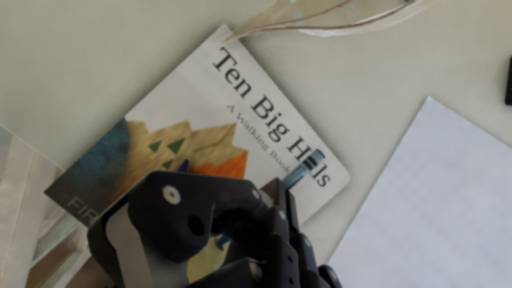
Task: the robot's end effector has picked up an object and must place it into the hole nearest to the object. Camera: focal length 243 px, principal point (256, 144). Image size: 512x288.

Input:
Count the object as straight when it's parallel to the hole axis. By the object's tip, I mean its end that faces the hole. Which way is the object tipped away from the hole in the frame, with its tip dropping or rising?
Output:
dropping
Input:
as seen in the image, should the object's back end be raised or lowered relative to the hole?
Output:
it should be lowered.
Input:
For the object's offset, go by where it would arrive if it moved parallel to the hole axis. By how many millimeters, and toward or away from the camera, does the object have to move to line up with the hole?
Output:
6.0 mm away from the camera.
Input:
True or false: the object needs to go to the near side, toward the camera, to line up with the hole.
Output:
False
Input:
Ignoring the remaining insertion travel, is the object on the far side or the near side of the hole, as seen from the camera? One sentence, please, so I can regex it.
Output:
It is on the near side.
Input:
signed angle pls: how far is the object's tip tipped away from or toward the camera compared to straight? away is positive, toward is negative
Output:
-3°
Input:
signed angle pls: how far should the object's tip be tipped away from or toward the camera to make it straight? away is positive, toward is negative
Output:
+3°
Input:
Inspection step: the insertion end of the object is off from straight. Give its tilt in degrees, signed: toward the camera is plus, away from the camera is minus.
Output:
3°
